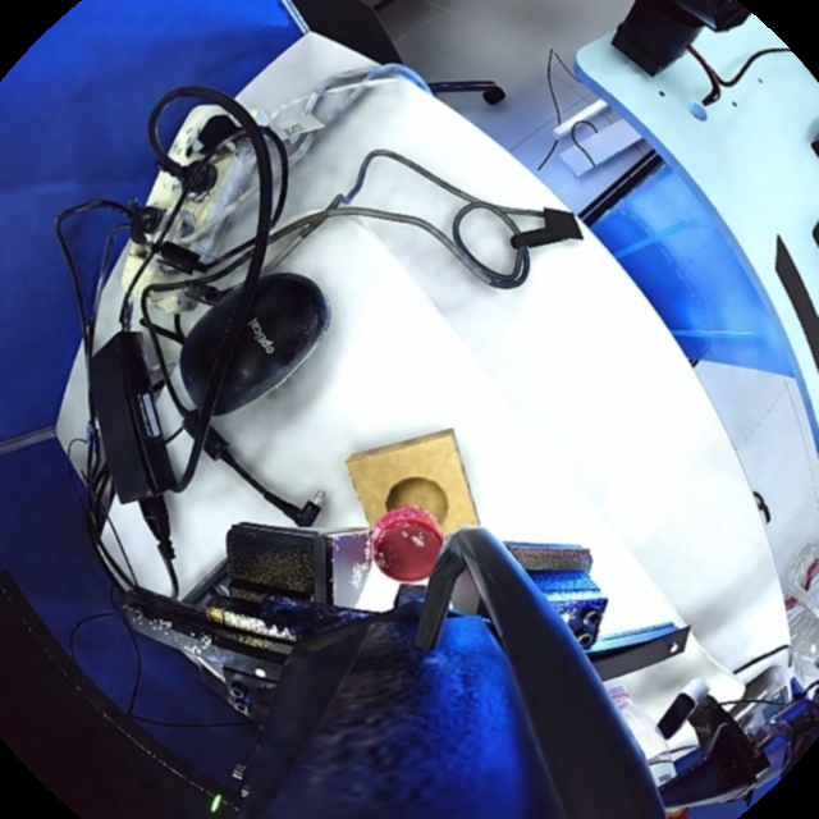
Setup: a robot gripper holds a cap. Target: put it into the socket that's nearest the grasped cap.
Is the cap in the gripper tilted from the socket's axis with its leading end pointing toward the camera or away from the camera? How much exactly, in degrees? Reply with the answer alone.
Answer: 11 deg away
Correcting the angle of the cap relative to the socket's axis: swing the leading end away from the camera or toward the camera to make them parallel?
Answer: toward
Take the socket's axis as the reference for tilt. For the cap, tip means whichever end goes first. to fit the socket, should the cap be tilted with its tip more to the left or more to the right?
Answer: right
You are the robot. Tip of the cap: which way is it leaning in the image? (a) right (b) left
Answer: b
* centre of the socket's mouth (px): (417, 506)
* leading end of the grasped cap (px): (407, 535)
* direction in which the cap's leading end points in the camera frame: [0.00, -0.04, 1.00]
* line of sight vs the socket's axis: 28 deg
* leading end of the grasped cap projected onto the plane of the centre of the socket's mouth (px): (416, 506)
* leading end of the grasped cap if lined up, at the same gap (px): (408, 535)
